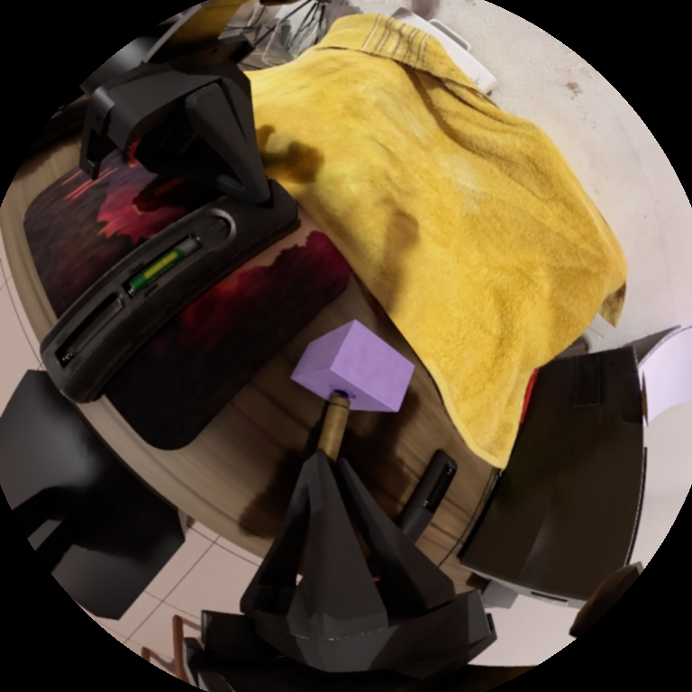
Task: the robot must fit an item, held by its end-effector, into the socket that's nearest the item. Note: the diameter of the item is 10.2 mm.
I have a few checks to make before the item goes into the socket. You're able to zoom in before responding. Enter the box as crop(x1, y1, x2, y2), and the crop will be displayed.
crop(280, 340, 410, 470)
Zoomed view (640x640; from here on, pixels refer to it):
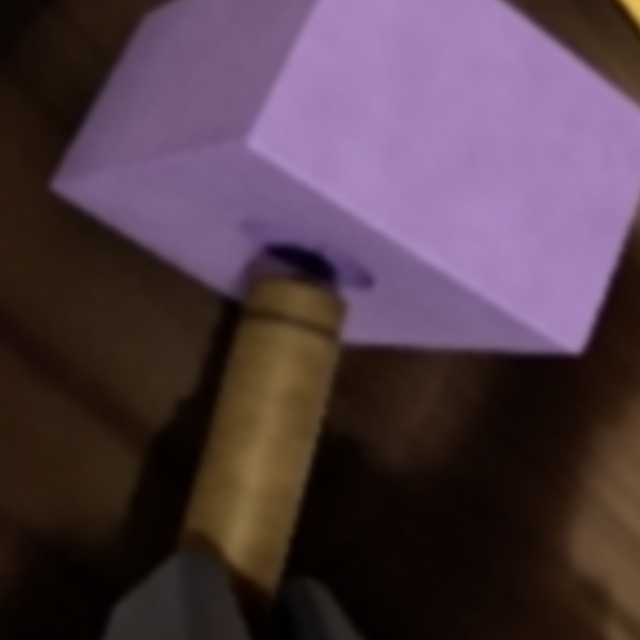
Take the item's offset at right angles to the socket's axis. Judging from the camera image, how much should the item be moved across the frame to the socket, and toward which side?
0.8 mm toward the left
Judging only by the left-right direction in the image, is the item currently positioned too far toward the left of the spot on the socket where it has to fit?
No
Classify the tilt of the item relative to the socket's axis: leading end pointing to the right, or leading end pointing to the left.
Left
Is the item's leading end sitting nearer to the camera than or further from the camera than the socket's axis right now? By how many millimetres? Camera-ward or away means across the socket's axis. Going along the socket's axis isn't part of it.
5.0 mm nearer
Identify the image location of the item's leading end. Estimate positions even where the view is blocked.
(303, 279)
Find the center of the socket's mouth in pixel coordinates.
(307, 255)
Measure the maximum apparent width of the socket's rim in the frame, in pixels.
148
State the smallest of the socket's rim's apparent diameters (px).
37
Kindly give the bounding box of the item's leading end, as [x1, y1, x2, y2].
[255, 263, 351, 295]
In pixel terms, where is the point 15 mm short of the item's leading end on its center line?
(265, 421)
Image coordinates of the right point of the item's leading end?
(351, 292)
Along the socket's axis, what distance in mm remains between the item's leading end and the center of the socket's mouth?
3.8 mm
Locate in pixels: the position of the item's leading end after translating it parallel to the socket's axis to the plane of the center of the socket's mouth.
(319, 247)
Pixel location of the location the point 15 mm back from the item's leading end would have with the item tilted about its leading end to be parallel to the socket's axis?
(240, 412)
